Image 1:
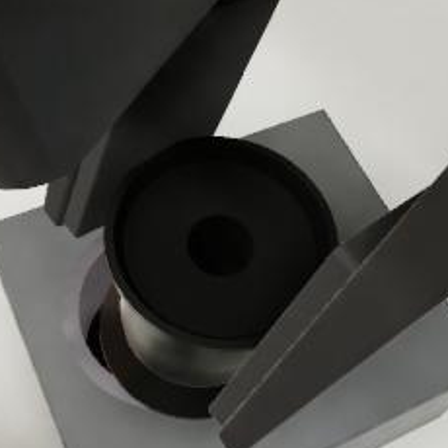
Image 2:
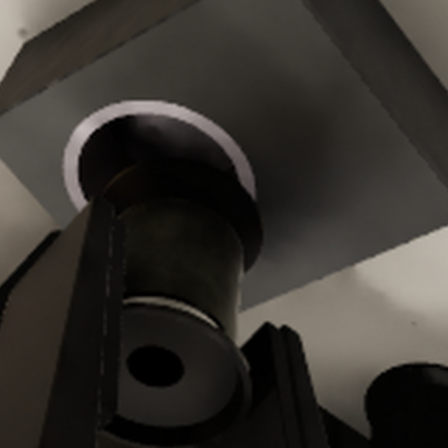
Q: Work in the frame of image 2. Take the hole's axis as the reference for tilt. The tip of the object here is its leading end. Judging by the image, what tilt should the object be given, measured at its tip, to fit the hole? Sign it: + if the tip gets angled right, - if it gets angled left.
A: 4°
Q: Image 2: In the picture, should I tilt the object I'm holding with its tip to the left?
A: No
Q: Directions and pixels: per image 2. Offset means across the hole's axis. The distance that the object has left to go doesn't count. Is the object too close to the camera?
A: No.
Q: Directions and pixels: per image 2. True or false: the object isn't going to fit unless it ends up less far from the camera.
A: True
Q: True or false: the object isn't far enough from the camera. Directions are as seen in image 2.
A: False
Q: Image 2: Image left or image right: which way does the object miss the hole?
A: Image right
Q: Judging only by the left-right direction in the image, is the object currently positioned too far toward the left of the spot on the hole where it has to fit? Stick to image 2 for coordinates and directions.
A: No
